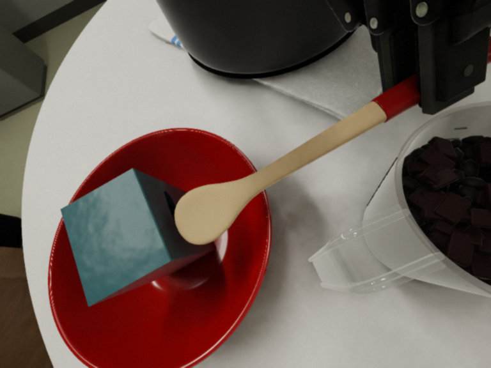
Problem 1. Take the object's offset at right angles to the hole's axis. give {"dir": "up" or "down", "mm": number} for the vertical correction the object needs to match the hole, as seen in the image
{"dir": "up", "mm": 8}
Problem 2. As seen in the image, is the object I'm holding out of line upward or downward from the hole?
downward
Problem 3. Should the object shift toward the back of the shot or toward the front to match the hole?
Toward the back
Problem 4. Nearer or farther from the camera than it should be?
nearer
